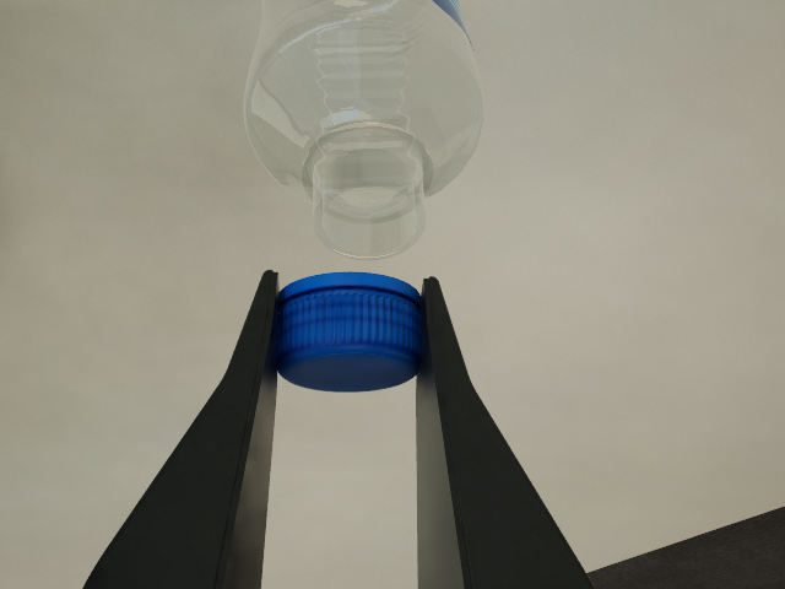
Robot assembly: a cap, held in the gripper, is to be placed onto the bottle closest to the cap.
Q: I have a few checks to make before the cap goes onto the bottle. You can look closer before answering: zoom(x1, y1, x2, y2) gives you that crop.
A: zoom(240, 100, 520, 380)
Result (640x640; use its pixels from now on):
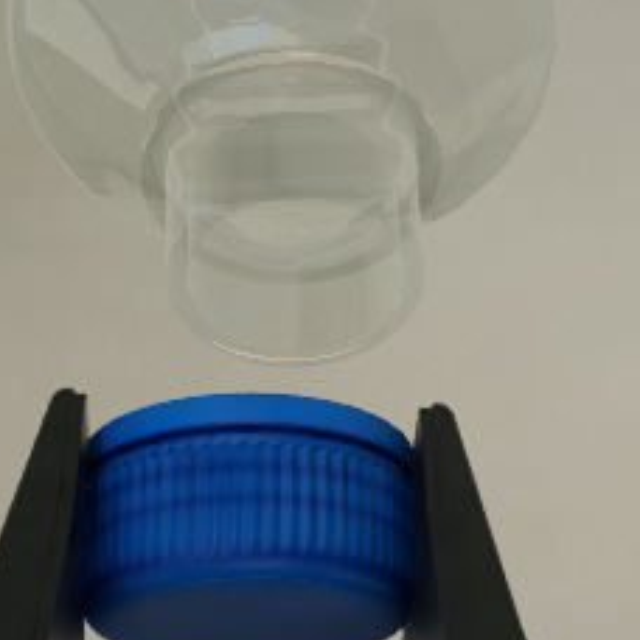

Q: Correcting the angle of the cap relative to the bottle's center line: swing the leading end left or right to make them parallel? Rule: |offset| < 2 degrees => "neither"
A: neither

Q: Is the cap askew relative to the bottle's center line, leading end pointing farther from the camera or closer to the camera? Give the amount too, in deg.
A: Closer, 17 degrees

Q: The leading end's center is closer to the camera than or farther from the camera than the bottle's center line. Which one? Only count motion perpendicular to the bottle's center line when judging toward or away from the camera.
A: Farther

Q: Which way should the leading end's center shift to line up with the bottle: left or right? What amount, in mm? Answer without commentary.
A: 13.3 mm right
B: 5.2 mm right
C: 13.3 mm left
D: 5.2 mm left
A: B

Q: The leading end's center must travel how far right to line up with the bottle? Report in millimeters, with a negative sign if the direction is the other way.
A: 5.2

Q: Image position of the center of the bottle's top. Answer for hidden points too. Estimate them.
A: (295, 281)

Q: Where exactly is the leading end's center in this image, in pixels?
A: (248, 460)

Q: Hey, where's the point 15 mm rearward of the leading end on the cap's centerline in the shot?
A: (249, 609)

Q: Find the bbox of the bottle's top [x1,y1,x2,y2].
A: [164, 182, 425, 369]

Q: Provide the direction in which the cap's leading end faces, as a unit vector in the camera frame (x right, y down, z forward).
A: [-0.03, -0.92, 0.39]

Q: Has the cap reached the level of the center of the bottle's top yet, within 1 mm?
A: No

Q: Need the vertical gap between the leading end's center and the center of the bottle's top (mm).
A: 20.8 mm

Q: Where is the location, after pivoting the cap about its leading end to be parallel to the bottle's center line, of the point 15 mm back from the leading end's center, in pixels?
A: (250, 587)

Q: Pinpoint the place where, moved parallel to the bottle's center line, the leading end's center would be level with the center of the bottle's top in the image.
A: (245, 307)

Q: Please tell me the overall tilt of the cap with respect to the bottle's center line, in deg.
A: 17 degrees
